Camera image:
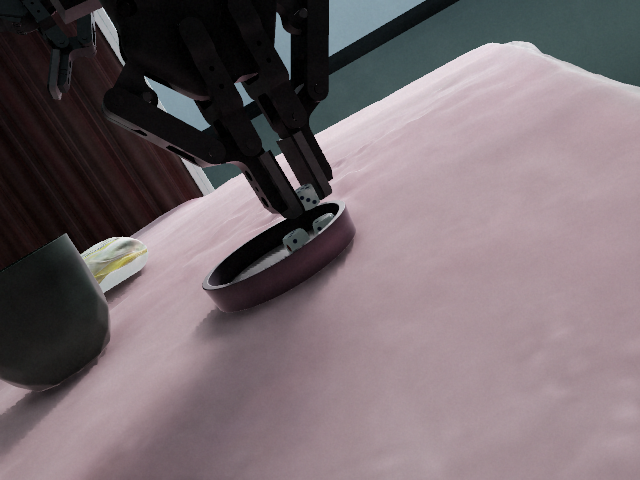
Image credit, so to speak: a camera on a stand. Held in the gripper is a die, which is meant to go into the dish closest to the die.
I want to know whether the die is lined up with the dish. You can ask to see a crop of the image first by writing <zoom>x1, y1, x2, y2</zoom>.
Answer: <zoom>160, 70, 540, 450</zoom>
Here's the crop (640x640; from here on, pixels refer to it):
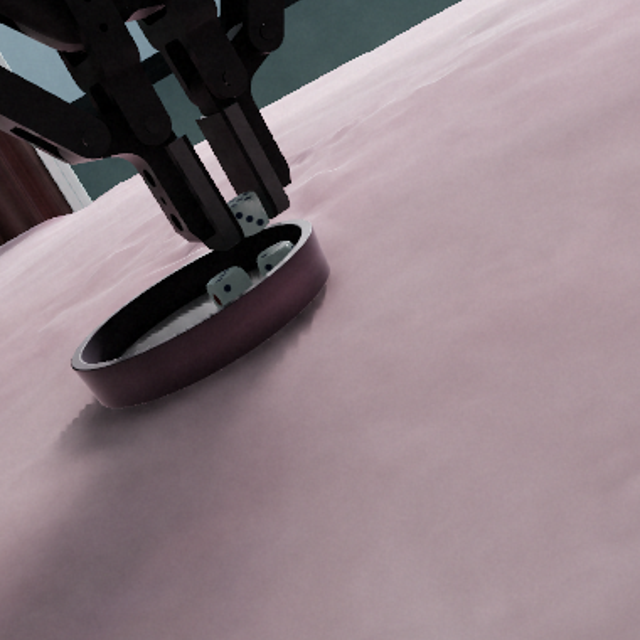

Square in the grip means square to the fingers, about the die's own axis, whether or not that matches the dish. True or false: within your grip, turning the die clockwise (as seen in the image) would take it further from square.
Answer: True

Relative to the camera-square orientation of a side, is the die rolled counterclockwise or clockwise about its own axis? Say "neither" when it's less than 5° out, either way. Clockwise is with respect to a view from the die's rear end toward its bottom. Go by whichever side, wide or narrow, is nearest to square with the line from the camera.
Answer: neither

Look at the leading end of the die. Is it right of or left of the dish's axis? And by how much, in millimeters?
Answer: Right, 26.8 mm

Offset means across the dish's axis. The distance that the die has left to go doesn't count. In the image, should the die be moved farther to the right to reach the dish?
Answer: No

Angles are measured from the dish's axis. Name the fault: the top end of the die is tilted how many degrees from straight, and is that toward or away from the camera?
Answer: 8 degrees toward the camera

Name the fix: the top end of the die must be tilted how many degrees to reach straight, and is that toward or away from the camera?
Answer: 8 degrees away from the camera

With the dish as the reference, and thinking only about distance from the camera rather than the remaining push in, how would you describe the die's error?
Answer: Further from the camera than the target
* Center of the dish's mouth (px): (190, 290)
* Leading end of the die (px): (254, 228)
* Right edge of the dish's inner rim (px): (299, 226)
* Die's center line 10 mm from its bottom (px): (240, 201)
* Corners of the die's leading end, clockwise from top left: (236, 231), (266, 216), (272, 225), (241, 241)
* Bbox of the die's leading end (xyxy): [236, 216, 272, 241]
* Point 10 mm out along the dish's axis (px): (173, 262)
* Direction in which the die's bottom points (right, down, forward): [0.43, 0.82, 0.38]
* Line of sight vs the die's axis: 71°
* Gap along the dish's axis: 3.6 mm
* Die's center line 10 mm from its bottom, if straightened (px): (238, 201)
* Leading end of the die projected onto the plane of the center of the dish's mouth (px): (259, 238)
